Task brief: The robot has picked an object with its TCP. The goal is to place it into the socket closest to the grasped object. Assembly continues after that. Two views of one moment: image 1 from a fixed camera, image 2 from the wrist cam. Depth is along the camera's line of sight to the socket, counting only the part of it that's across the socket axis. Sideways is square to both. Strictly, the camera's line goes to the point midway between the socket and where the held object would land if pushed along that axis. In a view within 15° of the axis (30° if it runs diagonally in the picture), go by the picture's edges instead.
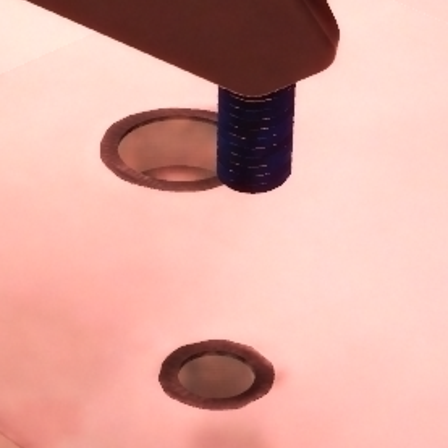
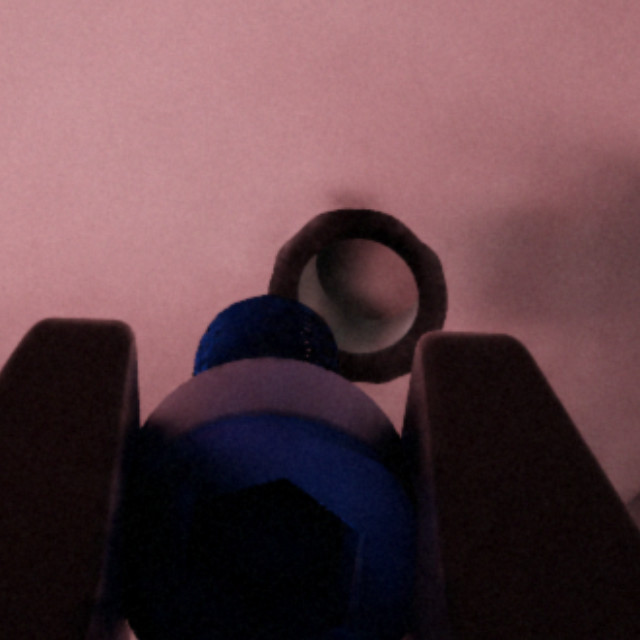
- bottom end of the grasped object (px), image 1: (253, 170)
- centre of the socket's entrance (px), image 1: (216, 373)
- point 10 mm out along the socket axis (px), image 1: (218, 302)
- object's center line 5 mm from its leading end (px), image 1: (255, 135)
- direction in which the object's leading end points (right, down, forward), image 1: [0.02, 0.73, 0.69]
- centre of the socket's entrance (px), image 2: (357, 298)
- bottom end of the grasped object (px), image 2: (267, 361)
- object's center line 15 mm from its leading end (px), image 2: (267, 452)
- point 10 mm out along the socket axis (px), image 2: (339, 336)
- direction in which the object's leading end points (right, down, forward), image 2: [0.05, -0.24, 0.97]
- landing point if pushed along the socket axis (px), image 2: (329, 254)
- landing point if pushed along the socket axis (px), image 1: (246, 365)
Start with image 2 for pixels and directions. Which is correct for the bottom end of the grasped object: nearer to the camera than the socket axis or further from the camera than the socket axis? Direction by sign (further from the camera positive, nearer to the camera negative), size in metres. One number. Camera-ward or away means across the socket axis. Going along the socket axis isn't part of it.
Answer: -0.0020
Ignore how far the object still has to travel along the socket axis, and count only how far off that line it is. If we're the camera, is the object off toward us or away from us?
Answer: toward us
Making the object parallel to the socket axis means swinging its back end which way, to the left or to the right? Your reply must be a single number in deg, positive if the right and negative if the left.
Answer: -8.5
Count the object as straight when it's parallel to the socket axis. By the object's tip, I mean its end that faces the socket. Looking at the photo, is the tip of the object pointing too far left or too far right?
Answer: It's pointing too far left.
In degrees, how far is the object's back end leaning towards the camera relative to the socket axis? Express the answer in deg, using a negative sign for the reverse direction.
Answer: 4.8
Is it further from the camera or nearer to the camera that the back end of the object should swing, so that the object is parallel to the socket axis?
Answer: further
